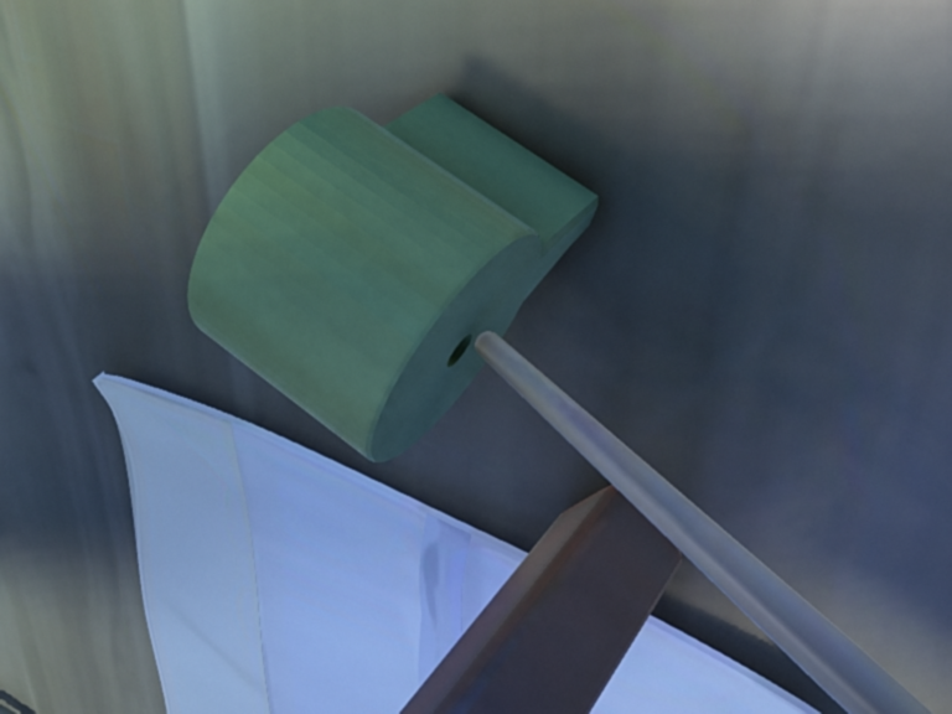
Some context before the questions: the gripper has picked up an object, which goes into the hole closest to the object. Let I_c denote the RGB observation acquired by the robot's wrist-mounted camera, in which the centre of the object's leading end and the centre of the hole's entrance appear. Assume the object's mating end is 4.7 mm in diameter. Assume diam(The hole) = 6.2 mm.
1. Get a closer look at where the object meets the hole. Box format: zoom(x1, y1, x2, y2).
zoom(400, 240, 630, 470)
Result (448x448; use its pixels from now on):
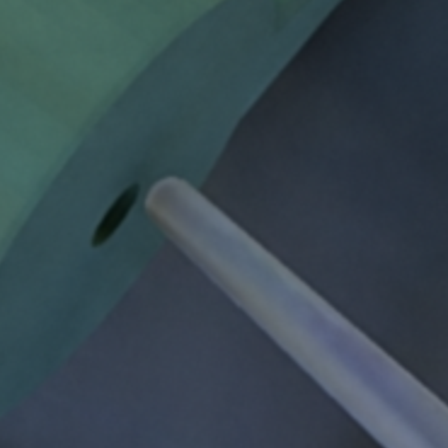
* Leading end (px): (154, 188)
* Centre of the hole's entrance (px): (115, 215)
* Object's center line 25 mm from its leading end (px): (391, 404)
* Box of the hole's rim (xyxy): [91, 182, 140, 247]
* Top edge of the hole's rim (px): (139, 182)
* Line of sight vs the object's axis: 69 degrees
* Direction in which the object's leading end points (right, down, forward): [-0.69, -0.64, 0.35]
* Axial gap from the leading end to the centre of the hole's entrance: 0.17 cm
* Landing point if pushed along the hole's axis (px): (136, 175)
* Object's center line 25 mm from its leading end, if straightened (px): (421, 378)

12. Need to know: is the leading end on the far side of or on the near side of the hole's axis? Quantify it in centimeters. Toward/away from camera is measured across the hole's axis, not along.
Near side, 0.20 cm

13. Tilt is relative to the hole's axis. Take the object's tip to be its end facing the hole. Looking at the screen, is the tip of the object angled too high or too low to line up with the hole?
Too high

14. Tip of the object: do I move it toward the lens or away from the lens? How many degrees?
Toward the lens, 8°

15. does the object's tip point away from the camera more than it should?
yes
